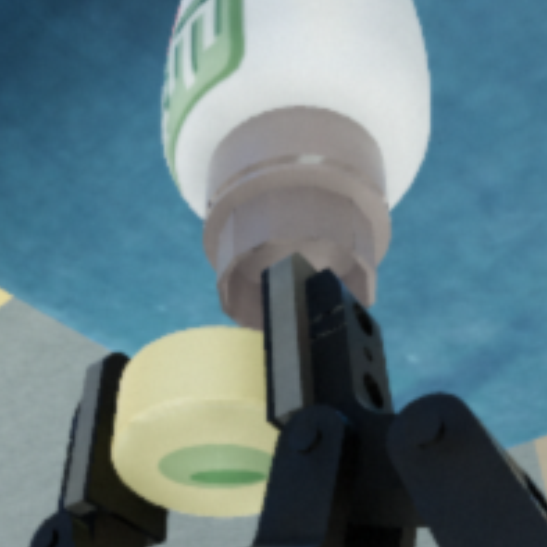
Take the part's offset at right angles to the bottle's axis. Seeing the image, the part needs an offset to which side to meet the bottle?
The right
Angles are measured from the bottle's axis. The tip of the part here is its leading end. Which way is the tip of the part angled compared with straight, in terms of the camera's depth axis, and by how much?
Away from the camera, 5°
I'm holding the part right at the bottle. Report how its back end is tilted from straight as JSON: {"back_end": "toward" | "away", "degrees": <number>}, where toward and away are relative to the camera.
{"back_end": "toward", "degrees": 5}
